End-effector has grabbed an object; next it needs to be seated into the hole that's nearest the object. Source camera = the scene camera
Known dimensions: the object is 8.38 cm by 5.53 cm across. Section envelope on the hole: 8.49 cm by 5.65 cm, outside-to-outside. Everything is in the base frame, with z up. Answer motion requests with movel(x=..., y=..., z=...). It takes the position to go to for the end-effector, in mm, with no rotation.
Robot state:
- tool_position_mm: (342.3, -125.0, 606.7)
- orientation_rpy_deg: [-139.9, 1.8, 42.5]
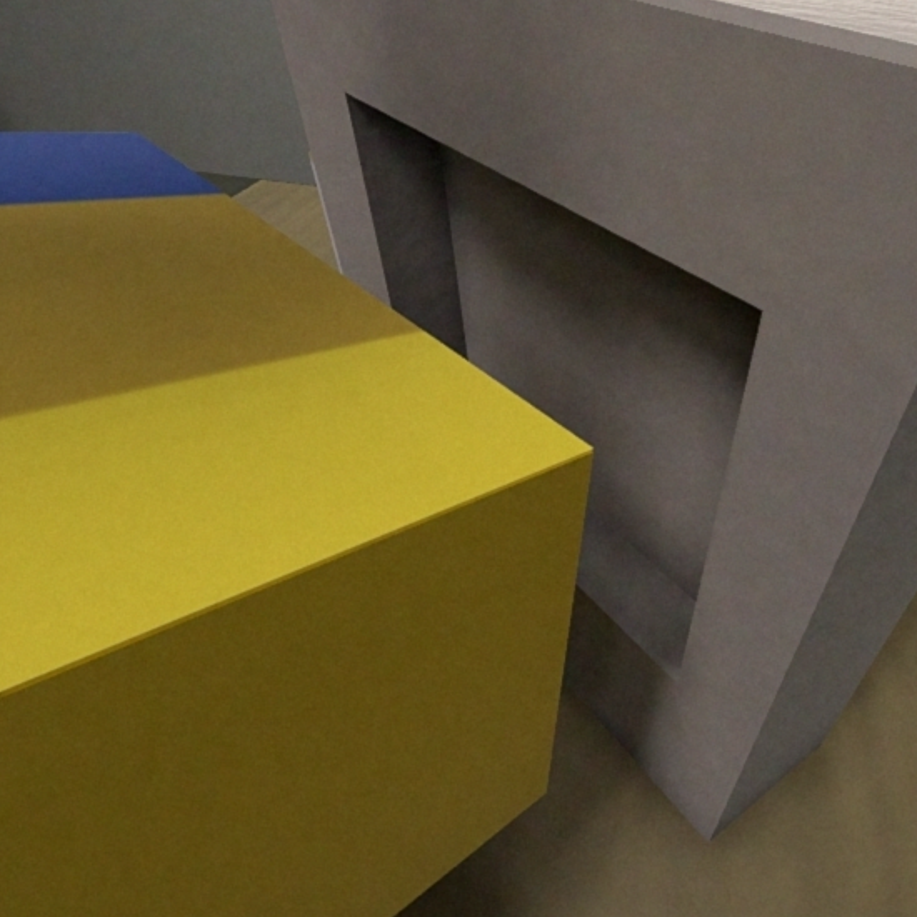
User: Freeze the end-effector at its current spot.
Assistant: movel(x=342.3, y=-125.0, z=606.7)
